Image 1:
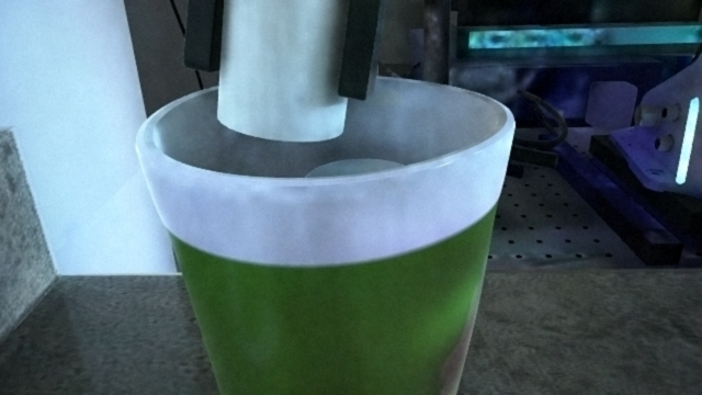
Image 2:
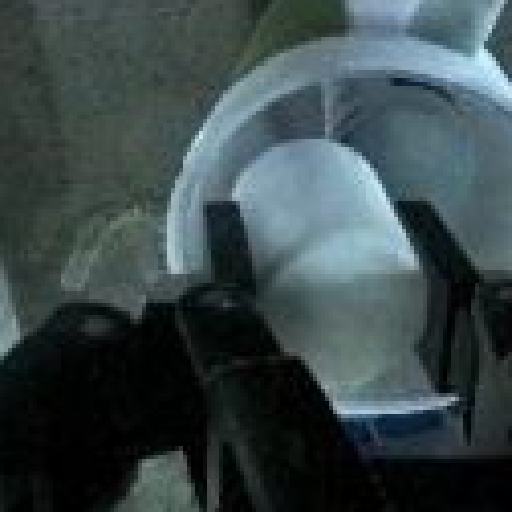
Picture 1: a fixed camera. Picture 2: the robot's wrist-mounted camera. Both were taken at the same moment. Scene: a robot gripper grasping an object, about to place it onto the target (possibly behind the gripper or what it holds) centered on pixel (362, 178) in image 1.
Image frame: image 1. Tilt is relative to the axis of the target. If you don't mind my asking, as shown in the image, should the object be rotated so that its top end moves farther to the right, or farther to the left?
Its top end should move 10° farther to the left.
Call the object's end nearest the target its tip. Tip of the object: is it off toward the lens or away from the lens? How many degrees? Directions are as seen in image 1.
Toward the lens, 2°
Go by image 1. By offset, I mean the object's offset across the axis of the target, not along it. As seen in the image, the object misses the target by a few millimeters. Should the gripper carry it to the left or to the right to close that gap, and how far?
To the right, 21.9 mm
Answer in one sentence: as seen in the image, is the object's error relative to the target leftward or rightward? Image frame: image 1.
Its error is leftward.
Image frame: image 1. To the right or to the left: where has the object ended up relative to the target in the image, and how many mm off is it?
To the left, 21.9 mm
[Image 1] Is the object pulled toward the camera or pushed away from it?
pushed
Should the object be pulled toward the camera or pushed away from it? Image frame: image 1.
pulled
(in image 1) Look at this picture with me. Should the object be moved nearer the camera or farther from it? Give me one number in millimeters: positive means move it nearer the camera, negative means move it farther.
+3.4 mm
